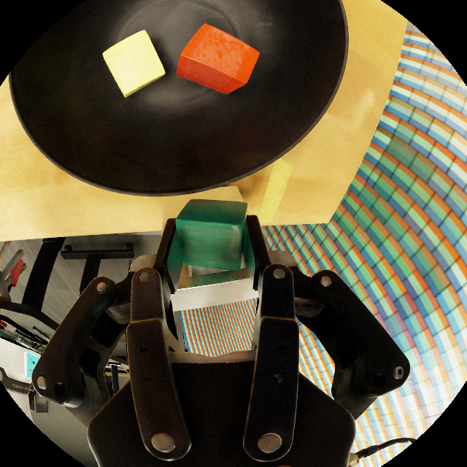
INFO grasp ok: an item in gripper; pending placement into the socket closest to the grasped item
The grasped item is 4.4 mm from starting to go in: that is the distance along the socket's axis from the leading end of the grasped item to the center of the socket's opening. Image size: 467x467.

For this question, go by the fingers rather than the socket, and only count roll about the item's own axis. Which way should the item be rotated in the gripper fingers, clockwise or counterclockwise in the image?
Counterclockwise
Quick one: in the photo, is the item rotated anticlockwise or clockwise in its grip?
It's rotated clockwise in its grip.
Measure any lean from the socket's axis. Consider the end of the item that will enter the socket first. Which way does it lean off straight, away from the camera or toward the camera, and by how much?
Toward the camera, 10°
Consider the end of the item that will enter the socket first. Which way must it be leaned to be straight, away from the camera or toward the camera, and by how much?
Away from the camera, 10°
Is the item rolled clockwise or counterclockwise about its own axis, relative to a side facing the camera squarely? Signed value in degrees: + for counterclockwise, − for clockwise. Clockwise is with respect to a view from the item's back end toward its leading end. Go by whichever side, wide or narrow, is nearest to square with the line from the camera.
-11
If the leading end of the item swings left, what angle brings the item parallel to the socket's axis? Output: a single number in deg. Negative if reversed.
-1
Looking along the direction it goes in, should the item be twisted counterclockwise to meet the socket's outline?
Yes.
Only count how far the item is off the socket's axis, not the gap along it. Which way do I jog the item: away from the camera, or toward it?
away
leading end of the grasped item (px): (215, 256)
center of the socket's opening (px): (215, 256)
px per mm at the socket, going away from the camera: 1.2
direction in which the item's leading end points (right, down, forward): [-0.04, 0.80, 0.60]
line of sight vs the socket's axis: 37°
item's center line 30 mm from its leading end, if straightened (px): (214, 221)
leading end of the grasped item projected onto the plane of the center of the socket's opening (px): (215, 260)
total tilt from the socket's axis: 10°
